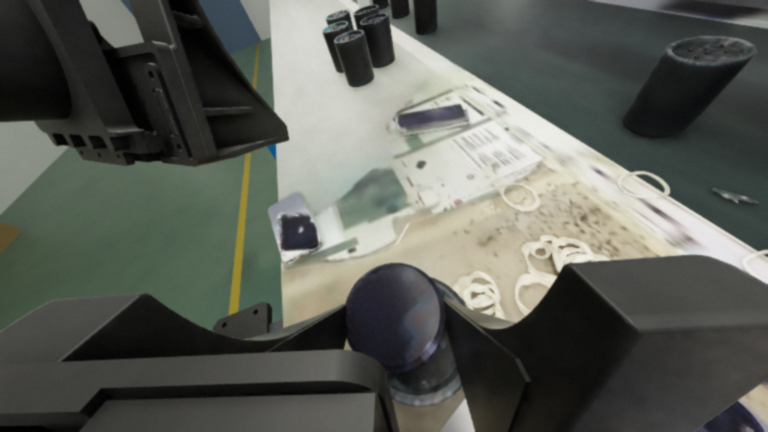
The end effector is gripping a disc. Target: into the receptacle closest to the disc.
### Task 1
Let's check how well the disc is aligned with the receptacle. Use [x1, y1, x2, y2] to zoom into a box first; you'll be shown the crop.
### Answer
[310, 222, 520, 432]
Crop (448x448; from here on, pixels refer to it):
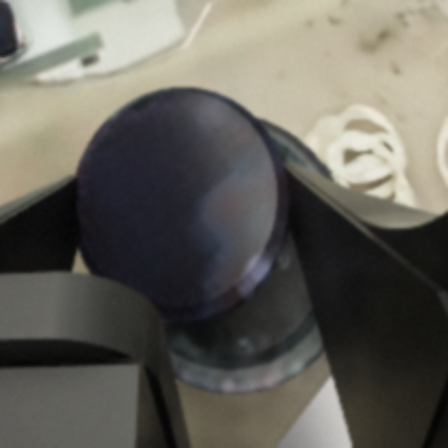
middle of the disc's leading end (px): (182, 199)
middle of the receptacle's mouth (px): (220, 231)
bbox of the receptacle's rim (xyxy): [115, 125, 336, 367]
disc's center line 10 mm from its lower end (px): (175, 190)
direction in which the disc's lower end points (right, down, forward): [0.23, 0.57, 0.79]

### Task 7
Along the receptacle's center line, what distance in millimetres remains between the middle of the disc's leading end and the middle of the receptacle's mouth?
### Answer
Can't tell exactly from nearly end-on: probably 1 to 18 mm. A side view would settle it.
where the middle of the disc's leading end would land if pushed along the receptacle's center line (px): (188, 206)
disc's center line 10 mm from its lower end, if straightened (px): (176, 189)
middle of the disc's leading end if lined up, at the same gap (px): (216, 224)

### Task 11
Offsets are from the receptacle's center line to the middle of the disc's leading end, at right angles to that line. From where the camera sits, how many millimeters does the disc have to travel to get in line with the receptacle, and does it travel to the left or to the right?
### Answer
9.1 mm, to the right

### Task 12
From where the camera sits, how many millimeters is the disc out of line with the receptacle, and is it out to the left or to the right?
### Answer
9.1 mm, to the left

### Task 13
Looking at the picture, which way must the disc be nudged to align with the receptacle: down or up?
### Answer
Down

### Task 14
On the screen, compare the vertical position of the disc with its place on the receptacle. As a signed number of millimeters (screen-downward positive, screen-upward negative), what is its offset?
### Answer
-7.1 mm
